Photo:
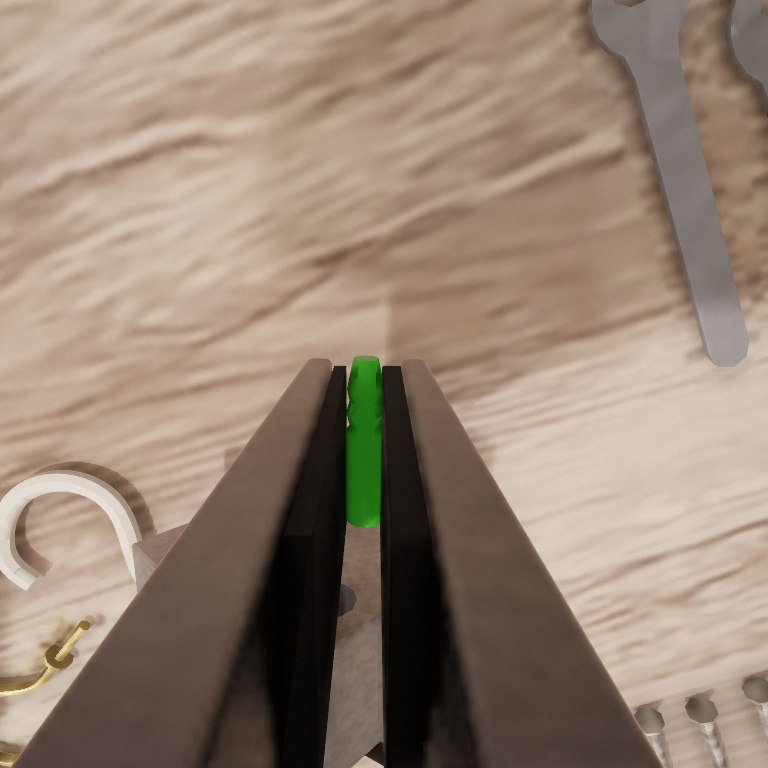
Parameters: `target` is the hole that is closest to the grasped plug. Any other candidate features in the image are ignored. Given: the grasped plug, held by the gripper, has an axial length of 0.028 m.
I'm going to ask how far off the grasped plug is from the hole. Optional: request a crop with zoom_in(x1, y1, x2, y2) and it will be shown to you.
zoom_in(130, 280, 550, 700)
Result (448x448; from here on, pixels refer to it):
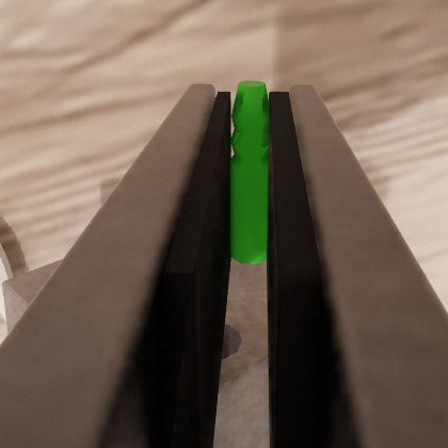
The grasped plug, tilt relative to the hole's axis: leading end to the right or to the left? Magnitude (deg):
right, 0.3 deg
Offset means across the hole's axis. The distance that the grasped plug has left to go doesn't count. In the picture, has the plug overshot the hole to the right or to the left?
It has overshot to the right.
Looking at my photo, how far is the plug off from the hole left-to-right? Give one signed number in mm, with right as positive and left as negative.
+6.1 mm
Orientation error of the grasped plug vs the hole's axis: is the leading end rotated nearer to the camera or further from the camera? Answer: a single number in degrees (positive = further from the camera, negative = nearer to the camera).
+1.2
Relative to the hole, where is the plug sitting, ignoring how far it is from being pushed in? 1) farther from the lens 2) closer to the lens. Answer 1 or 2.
1
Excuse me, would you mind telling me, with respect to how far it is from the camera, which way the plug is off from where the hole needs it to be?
Too far from the camera
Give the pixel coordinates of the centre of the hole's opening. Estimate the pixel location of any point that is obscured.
(212, 340)
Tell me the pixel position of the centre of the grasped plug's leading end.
(250, 253)
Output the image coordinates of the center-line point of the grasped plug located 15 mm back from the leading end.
(251, 166)
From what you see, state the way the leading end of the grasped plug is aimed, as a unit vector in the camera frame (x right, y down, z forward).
[-0.01, 0.96, 0.28]
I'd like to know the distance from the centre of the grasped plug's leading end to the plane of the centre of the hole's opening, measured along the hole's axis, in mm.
11.5 mm
